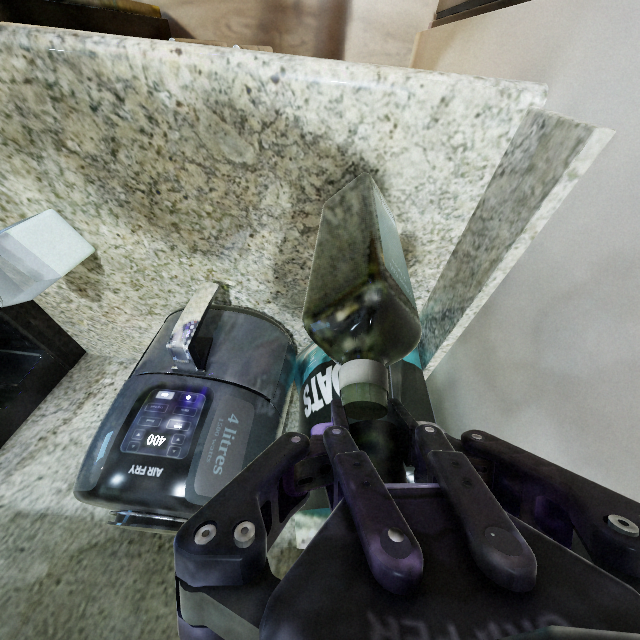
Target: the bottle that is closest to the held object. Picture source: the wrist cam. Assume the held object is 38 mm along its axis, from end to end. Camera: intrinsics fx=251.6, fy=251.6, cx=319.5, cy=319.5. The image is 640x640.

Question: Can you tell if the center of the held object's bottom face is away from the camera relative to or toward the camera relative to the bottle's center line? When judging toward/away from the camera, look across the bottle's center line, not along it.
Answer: away
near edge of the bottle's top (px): [363, 400]
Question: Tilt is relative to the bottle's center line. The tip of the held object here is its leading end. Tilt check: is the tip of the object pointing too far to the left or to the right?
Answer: left
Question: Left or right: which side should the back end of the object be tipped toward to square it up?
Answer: Left
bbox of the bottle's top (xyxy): [340, 400, 387, 420]
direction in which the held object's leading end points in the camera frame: [-0.01, -0.72, 0.69]
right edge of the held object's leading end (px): [396, 428]
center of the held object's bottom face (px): [369, 430]
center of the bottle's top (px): [364, 411]
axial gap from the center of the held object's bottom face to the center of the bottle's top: 10 mm
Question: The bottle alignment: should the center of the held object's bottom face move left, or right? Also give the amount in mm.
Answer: 3 mm left
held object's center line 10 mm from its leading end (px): [372, 449]
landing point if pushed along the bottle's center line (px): [368, 414]
